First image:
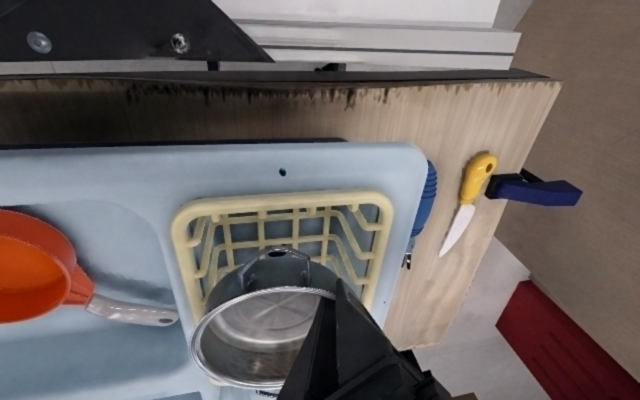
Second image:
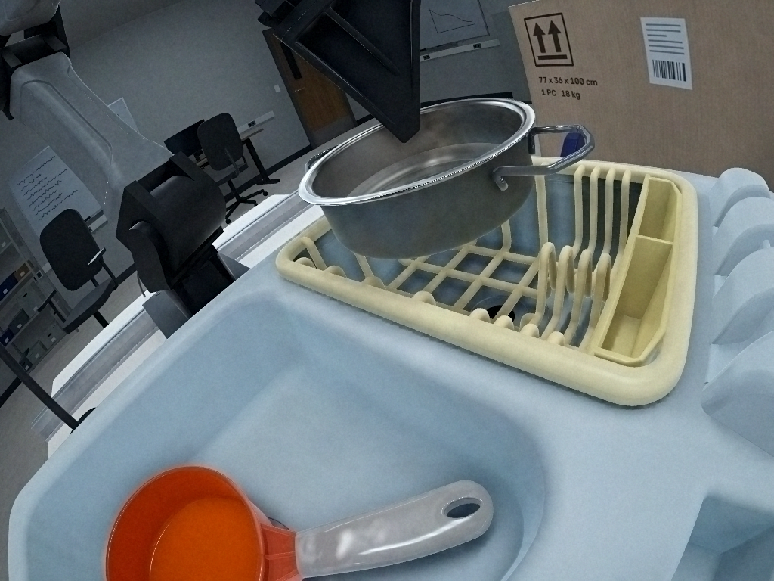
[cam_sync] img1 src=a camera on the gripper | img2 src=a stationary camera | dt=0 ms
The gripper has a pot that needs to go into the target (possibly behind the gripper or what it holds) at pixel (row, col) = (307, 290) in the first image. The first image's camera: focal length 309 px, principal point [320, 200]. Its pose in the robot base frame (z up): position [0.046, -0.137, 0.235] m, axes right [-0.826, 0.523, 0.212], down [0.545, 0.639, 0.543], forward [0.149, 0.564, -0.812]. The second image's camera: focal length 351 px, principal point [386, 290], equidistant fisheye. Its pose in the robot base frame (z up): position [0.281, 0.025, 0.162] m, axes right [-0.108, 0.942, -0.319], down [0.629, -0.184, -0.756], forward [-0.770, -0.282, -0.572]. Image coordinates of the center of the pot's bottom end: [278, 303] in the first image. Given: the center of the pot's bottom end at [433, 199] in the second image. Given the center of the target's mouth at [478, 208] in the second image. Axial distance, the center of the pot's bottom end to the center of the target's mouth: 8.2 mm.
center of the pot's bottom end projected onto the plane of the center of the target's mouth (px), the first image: [277, 293]
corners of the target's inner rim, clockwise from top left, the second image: [277, 255], [413, 159], [684, 176], [658, 378]
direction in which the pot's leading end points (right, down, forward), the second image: [0.36, 0.71, 0.60]
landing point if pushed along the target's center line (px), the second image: [438, 215]
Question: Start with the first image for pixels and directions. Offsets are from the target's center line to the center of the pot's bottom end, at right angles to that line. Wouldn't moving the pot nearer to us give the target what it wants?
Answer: No
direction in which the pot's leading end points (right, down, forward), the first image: [-0.15, -0.55, 0.82]
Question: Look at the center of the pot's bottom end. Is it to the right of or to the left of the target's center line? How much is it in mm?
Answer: 7.2 mm left
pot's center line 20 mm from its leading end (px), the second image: [419, 159]
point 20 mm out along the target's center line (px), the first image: [294, 331]
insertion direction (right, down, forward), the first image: [-0.21, -0.54, 0.81]
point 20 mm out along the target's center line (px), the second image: [468, 167]
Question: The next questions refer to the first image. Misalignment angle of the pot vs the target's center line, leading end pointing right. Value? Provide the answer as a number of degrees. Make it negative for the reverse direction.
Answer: 4
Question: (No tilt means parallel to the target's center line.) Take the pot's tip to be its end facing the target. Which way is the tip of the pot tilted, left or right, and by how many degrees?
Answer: Right, 4 degrees
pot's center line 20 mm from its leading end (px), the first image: [280, 329]
